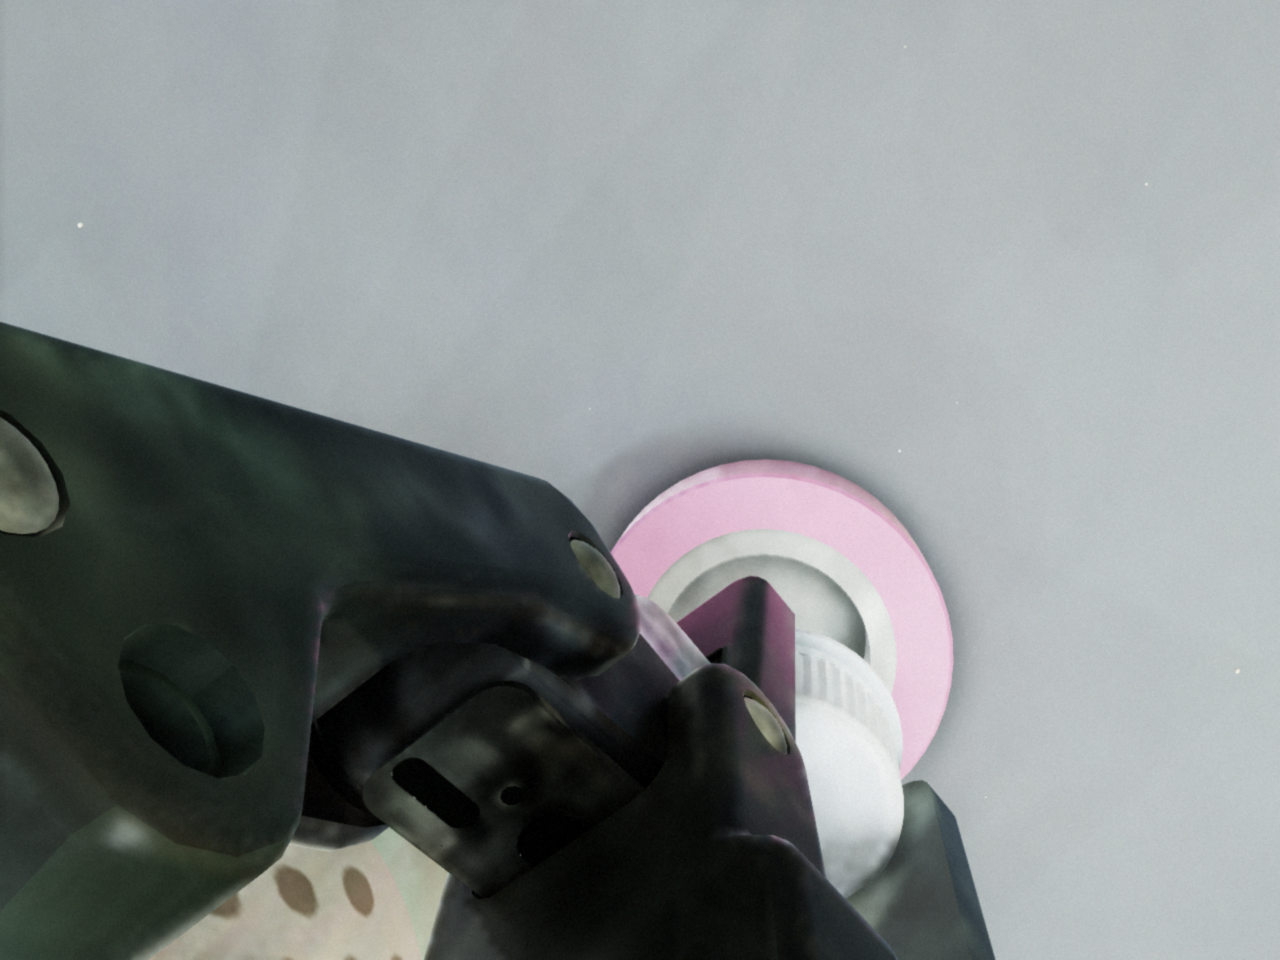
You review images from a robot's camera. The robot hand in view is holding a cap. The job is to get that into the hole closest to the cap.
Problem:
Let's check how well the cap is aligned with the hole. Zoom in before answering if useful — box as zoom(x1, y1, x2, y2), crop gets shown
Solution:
zoom(560, 390, 1110, 940)
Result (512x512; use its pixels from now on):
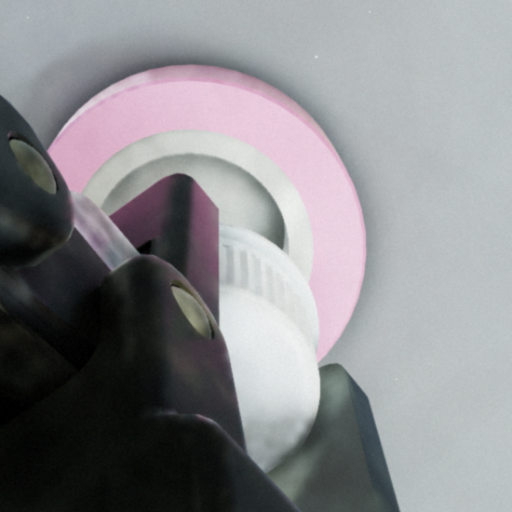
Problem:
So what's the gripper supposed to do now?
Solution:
Swing the cap's back end 7 degrees to the near side, pivoting on its leading end. Shift the cap 0.0022 m left. Then guide it straight in.
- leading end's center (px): (203, 324)
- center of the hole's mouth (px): (189, 249)
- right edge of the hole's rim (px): (289, 253)
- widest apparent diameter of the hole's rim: 198 px
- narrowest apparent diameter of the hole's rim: 189 px
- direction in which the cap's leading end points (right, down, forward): [0.11, -0.26, 0.96]
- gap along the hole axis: 0.0324 m
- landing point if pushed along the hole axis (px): (204, 250)
